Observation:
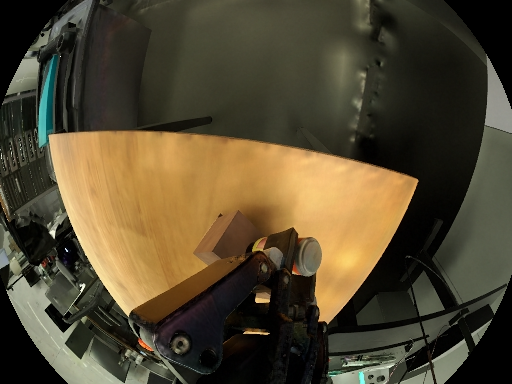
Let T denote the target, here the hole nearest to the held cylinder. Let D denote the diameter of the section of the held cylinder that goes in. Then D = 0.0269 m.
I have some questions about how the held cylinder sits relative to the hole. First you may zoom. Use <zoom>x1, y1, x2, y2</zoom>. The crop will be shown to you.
<zoom>200, 180, 320, 300</zoom>
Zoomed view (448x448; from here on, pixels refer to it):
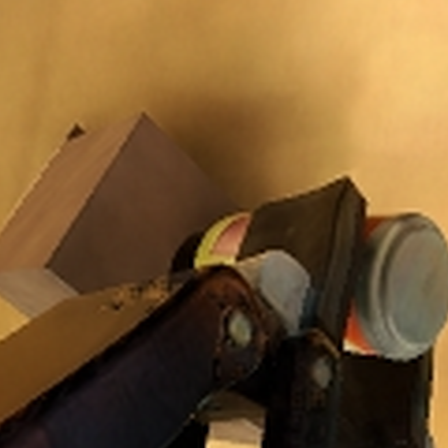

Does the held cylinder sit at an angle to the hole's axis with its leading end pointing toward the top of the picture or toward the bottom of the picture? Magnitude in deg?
up, 8.2 deg

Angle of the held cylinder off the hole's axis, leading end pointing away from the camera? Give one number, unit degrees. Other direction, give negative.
3.6

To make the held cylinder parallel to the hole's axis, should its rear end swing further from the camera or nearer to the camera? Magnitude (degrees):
further, 3.6 deg

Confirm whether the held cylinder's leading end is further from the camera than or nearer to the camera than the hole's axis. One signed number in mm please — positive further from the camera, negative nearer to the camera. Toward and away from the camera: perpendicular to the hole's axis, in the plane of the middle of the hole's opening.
4.2
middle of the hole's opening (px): [217, 288]
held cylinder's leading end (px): [237, 271]
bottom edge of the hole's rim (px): [222, 350]
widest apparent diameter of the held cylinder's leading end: 114 px
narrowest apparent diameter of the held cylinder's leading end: 88 px
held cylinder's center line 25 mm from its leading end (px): [318, 279]
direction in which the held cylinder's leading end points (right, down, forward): [-0.62, 0.17, 0.76]
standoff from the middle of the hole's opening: 2.8 mm
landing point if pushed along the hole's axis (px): [229, 272]
